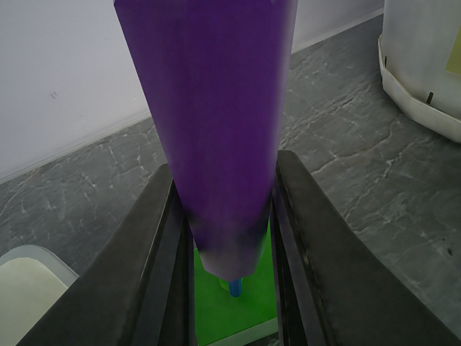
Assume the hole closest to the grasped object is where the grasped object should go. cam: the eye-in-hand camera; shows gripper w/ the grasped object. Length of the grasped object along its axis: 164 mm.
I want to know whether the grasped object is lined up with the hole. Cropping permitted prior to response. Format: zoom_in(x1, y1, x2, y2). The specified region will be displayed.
zoom_in(180, 246, 280, 346)
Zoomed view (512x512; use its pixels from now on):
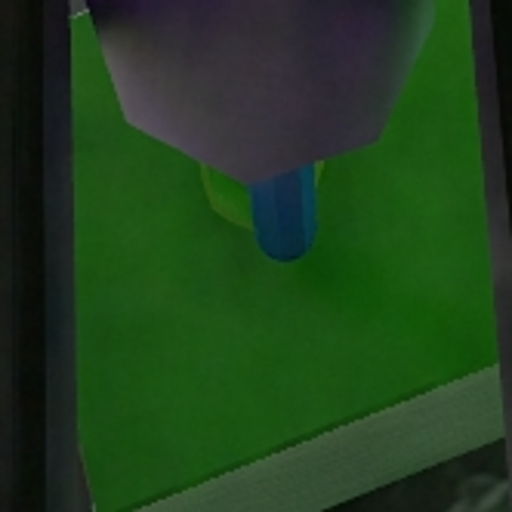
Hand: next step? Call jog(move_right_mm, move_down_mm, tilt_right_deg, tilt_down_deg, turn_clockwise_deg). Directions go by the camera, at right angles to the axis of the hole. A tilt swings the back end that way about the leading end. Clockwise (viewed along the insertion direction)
jog(-2.7, -6.6, -14, 3, 0)
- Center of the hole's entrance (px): (261,162)
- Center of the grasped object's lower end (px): (285,237)
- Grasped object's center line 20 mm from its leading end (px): (278,162)
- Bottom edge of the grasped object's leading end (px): (286,266)
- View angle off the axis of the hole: 21.0 degrees
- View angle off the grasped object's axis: 14.5 degrees
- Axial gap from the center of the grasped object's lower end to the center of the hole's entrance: 1.7 mm
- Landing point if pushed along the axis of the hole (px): (291,241)
